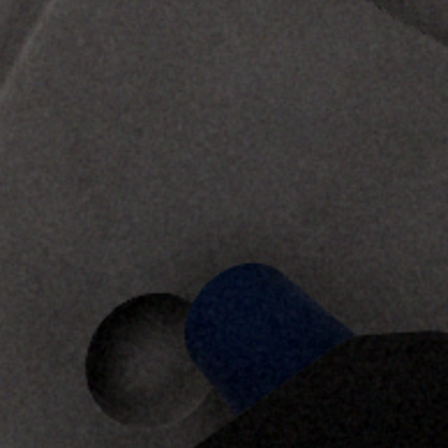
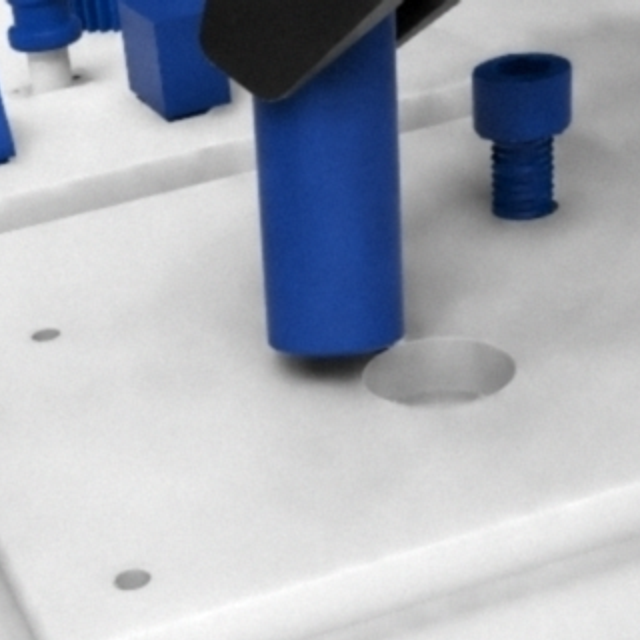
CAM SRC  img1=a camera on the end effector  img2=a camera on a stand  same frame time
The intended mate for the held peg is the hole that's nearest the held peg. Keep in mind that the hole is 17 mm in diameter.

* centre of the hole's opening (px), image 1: [154, 361]
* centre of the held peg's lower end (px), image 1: [241, 320]
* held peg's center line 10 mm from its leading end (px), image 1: [276, 355]
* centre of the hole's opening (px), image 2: [438, 370]
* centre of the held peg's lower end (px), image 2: [336, 341]
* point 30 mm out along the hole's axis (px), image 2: [428, 114]
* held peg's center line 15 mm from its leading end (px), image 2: [329, 211]
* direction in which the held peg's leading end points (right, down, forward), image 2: [0.09, 0.93, 0.35]
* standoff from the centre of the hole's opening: 3.5 mm
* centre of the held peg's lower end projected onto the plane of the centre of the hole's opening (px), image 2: [338, 367]
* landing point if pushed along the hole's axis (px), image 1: [233, 313]

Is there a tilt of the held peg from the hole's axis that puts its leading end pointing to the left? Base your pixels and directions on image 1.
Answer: yes

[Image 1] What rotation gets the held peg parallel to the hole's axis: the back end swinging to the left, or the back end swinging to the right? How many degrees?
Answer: 7° left

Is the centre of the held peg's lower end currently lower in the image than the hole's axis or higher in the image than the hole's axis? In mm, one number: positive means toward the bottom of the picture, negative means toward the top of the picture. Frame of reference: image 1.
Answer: -5.2

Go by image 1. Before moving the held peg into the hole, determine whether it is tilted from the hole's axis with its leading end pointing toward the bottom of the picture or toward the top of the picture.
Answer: up

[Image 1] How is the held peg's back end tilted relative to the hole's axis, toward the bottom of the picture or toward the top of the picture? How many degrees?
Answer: 11° down

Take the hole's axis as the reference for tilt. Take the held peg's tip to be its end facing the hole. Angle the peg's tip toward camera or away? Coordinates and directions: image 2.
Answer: away
